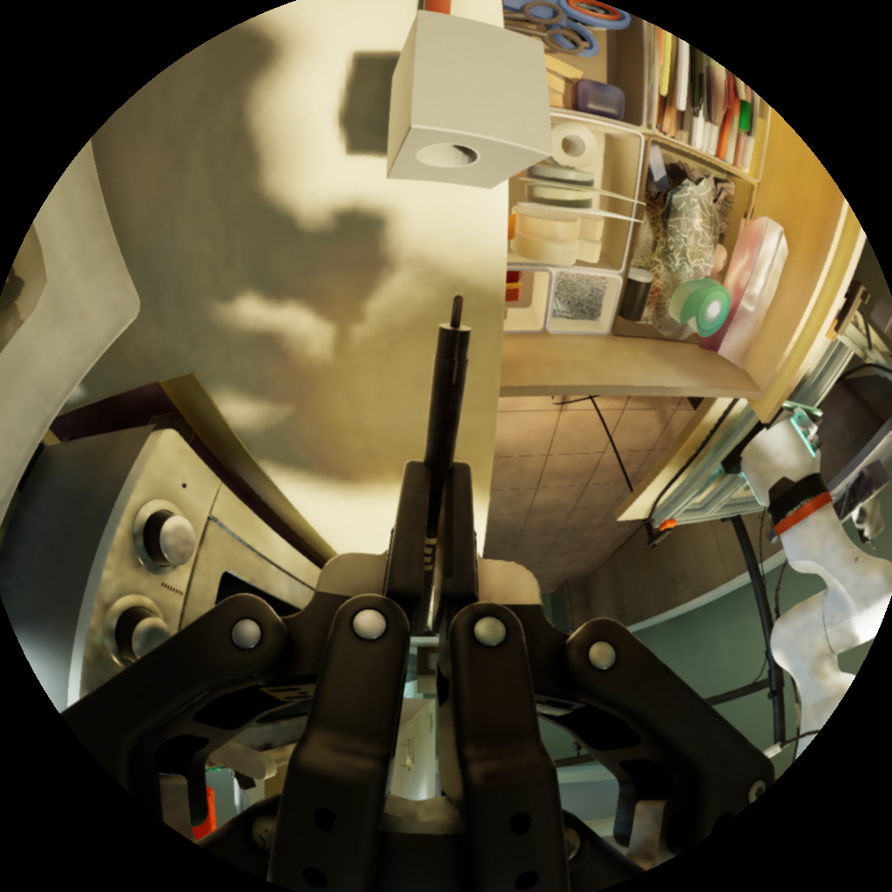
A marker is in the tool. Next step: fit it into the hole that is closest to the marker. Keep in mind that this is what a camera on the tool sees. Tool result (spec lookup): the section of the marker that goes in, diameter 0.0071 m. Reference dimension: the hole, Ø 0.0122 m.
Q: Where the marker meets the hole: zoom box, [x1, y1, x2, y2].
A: [250, 70, 680, 500]
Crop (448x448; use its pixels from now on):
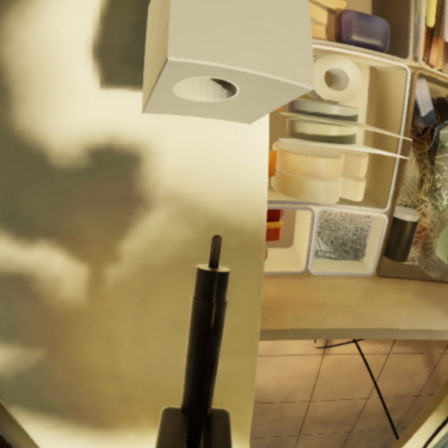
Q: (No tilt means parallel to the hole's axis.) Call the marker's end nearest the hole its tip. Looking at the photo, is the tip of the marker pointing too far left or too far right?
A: It's pointing too far right.
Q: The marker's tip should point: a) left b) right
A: a
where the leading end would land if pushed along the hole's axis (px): (220, 81)
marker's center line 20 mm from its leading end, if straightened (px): (215, 337)
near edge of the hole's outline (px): (205, 77)
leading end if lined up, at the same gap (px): (203, 234)
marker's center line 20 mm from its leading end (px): (205, 333)
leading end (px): (217, 234)
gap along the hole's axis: 3.1 cm
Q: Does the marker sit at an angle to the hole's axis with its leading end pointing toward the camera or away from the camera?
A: toward
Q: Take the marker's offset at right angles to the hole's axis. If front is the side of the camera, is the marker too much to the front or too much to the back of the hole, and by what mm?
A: Too much to the front, 4 mm.
